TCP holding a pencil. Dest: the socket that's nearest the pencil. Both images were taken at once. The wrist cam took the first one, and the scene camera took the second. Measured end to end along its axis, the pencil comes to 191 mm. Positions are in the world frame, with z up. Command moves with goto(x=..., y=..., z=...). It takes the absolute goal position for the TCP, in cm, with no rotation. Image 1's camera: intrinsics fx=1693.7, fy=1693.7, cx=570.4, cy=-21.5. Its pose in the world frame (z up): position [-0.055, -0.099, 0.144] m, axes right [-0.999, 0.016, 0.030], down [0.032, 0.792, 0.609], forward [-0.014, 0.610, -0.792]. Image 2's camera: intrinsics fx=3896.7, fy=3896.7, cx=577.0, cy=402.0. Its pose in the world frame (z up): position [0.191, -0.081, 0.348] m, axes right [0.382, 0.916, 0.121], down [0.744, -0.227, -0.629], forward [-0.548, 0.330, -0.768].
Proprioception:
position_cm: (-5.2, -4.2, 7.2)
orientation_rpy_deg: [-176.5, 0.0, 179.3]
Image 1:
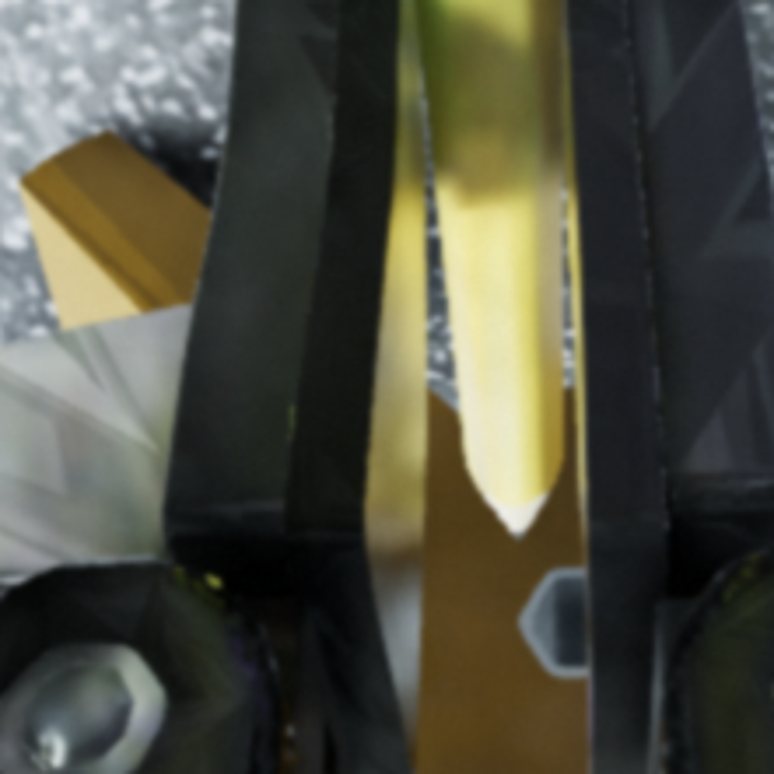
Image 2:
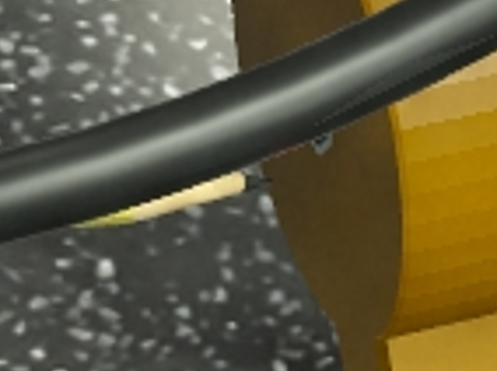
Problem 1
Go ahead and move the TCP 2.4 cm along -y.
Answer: goto(x=-5.2, y=-6.6, z=7.2)

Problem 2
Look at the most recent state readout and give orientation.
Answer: [-176.5, 0.0, 179.3]
